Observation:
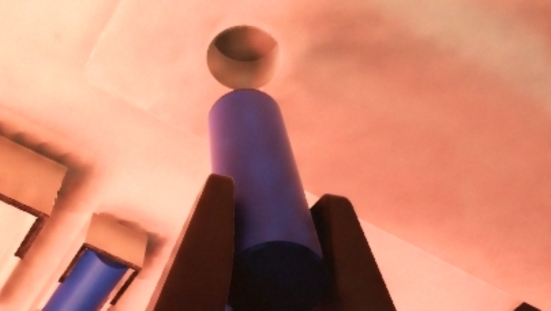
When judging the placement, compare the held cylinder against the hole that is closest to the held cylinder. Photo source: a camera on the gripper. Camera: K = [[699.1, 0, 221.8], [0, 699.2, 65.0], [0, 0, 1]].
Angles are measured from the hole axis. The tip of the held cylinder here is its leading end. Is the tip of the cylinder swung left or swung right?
It's swung left.

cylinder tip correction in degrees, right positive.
6

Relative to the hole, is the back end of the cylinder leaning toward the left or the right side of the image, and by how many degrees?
Toward the right side, 6 degrees

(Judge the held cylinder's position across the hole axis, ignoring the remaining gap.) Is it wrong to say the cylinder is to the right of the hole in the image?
No

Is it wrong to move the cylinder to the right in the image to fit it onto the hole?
Yes

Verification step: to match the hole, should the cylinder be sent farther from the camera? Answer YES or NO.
NO

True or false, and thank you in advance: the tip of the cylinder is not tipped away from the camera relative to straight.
False

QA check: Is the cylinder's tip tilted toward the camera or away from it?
The tip is tilted 5° away from the camera.
